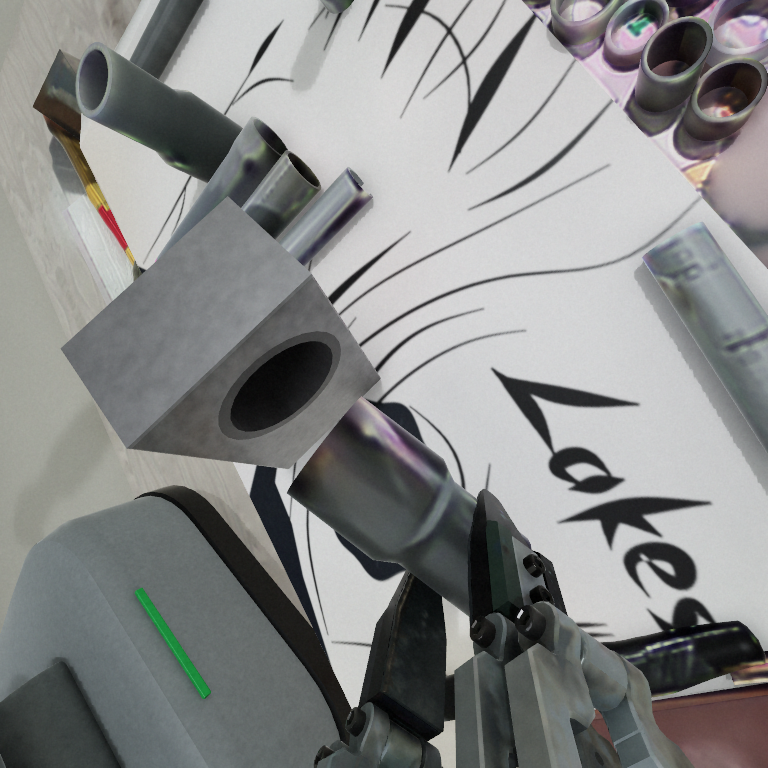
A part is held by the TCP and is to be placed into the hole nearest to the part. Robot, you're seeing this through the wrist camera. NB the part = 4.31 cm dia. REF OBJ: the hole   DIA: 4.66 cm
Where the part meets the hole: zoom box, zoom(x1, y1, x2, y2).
zoom(140, 260, 530, 650)
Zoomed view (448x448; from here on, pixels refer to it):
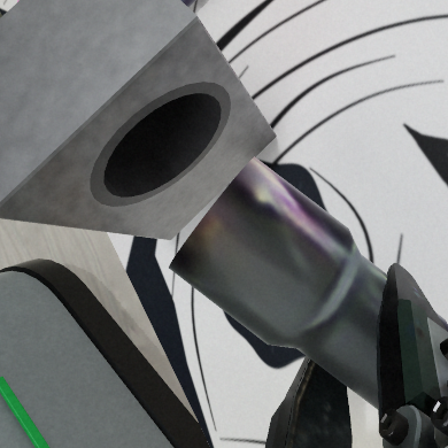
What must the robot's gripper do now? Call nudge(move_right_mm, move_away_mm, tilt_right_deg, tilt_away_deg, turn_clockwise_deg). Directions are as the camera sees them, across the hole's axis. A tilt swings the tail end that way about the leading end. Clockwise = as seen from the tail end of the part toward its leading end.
nudge(2.5, 0.2, -10, -15, 0)
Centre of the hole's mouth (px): [167, 147]
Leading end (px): [213, 210]
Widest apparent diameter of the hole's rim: 141 px
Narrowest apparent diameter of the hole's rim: 66 px
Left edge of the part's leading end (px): [169, 267]
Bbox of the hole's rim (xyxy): [104, 93, 221, 197]
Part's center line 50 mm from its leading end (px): [339, 307]
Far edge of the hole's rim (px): [185, 168]
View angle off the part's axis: 87.0 degrees
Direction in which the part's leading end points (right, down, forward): [-0.80, -0.60, 0.03]
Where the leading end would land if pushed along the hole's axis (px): [161, 152]
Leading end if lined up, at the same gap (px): [219, 205]
